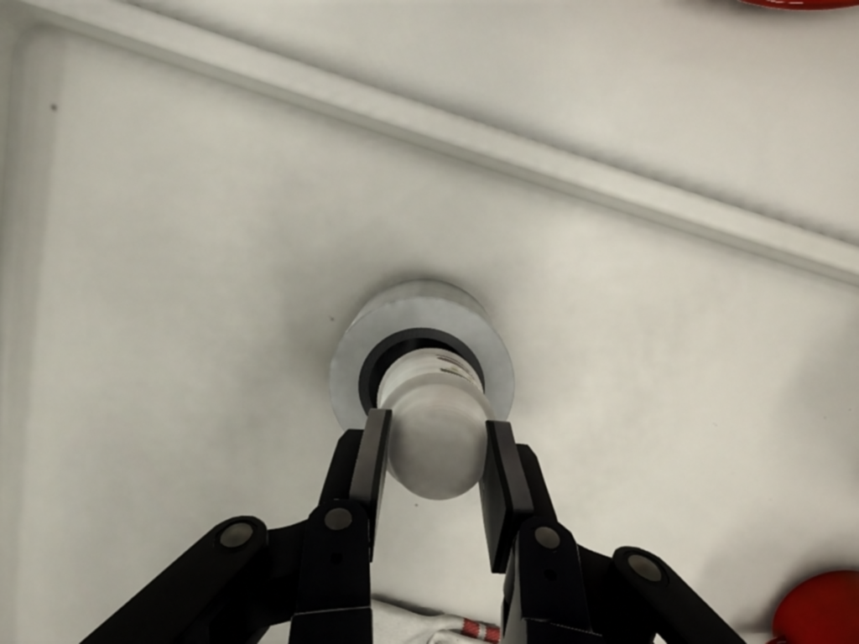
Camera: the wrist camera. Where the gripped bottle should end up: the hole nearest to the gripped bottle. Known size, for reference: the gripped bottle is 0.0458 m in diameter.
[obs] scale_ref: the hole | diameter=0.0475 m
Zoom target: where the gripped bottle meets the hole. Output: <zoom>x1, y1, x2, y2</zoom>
<zoom>300, 290, 590, 580</zoom>
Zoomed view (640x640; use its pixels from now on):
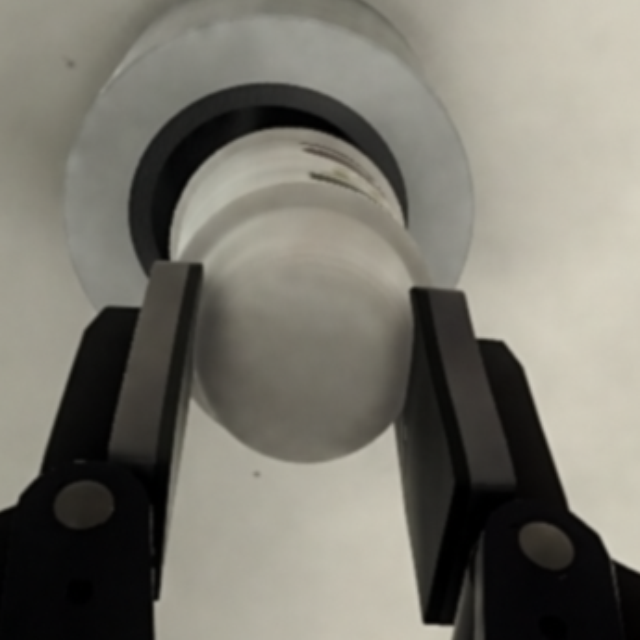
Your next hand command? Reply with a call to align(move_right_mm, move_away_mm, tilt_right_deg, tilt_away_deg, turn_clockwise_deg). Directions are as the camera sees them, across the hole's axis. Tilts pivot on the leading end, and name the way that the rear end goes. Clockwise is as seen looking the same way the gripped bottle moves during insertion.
align(-4.1, -2.3, -2, 12, 0)
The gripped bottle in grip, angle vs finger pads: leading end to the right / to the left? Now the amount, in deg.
0 degrees
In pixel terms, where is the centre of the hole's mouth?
[268, 217]
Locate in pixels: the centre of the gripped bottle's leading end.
[288, 243]
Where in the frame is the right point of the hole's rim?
[385, 220]
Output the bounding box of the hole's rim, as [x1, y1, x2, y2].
[151, 105, 385, 322]
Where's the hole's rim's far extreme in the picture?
[265, 323]
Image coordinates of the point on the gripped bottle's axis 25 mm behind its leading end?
[293, 275]
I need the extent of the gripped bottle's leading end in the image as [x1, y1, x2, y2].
[170, 127, 404, 358]
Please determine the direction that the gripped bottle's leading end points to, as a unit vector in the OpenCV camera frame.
[-0.04, -0.04, 1.00]
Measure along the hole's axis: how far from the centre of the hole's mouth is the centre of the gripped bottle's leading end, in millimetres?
7.4 mm
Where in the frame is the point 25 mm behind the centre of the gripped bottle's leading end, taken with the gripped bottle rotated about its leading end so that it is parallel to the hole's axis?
[288, 304]
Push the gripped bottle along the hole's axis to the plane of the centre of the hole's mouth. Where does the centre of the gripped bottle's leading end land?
[288, 228]
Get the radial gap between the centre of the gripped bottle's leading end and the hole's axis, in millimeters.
4.7
